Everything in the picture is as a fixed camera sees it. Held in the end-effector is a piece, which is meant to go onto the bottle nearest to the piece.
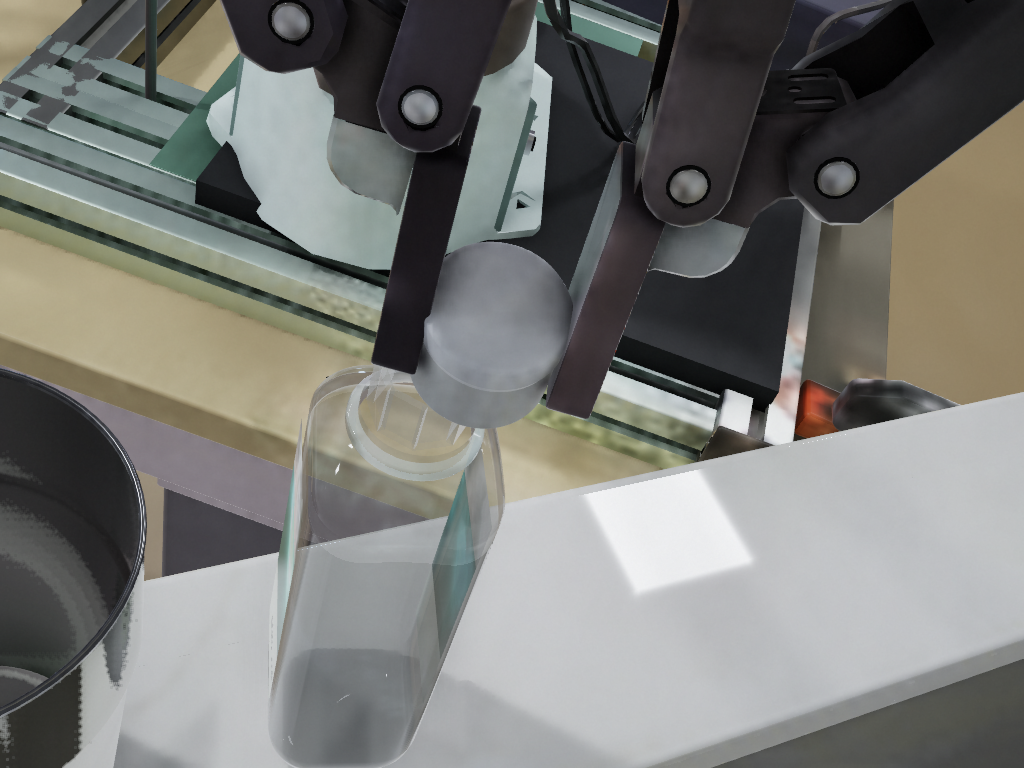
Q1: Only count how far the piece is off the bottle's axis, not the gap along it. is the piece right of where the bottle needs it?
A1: yes
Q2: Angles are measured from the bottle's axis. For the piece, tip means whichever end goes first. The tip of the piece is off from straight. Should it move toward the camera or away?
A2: toward
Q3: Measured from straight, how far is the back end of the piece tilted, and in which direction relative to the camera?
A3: 15°, toward the camera
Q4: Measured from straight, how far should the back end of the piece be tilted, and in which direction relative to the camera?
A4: 15°, away from the camera
